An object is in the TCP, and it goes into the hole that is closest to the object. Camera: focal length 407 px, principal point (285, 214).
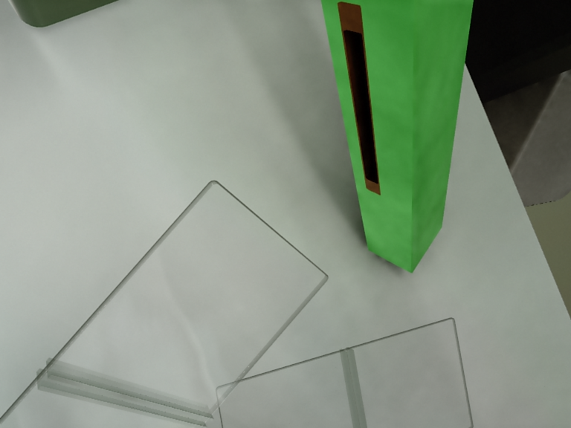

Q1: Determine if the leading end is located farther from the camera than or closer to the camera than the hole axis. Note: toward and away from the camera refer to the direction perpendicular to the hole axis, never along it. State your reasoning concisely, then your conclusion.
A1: Leading end at (280, 235), hole at (364, 122)
Gap along the axis ≈ 35.2 mm
Pushed straight in, it lands at (357, 137)
Its miss has a component of 16.7 px farther from the camera
Scale that way ≈ 2.04 px/mm
Offset = 16.7 / 2.04 = 8.2 mm
So: Farther
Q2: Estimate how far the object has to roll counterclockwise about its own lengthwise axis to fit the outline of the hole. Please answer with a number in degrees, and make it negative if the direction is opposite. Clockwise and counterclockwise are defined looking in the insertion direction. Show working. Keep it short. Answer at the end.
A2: Across its leading end, its midline runs from (214, 178) to (329, 276)
Matched to the hole, that would run from (232, 195) to (312, 261)
So it's rolled about 18° counterclockwise
So: -18
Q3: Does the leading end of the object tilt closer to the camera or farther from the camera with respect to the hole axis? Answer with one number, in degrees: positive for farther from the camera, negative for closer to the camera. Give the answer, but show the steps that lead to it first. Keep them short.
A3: If it were straight, the object would be seen about 76° from end-on
It's seen about 91° from end-on
Its back end leans 91 - 76 = 15° farther from the camera, so its leading end points closer to the camera
So: -15
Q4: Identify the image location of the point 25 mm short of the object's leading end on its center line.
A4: (215, 310)
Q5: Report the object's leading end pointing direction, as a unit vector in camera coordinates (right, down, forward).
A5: [0.66, -0.75, 0.03]
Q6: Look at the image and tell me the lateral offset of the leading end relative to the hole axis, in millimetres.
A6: 8.3
